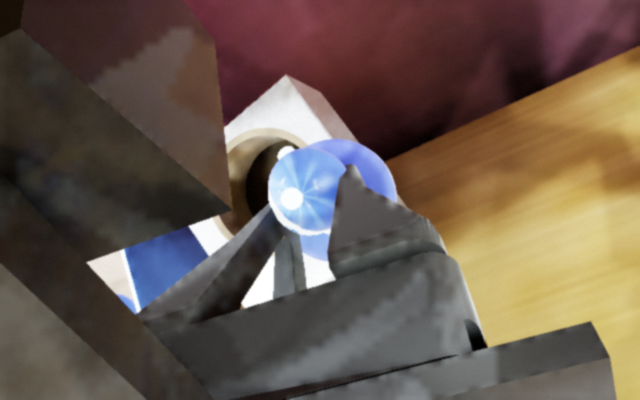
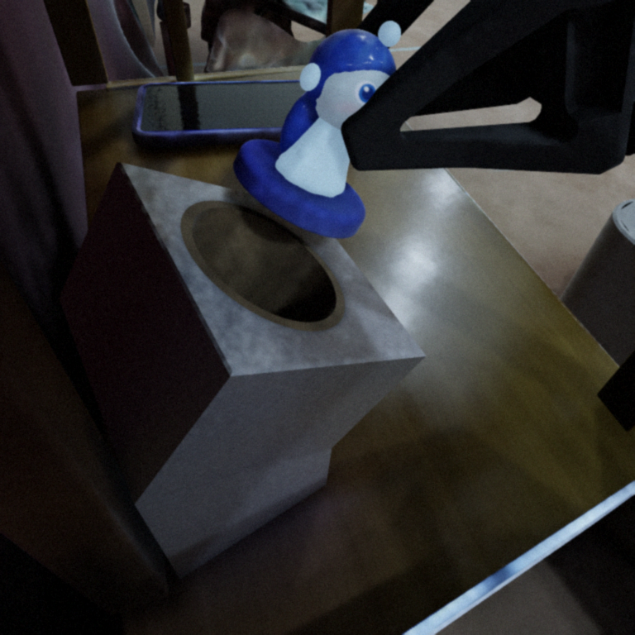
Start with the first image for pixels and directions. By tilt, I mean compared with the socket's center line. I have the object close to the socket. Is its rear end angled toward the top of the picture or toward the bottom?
Top
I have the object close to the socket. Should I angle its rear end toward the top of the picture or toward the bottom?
Bottom
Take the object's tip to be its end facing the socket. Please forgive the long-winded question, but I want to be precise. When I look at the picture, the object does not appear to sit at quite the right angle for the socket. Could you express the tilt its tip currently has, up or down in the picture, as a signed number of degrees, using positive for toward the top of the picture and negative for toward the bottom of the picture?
-4.4°
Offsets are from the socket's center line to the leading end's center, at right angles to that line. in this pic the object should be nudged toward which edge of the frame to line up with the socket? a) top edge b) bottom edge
a
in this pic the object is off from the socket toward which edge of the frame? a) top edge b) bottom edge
b
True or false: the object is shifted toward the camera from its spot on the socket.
True
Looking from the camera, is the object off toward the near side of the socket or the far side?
Near side
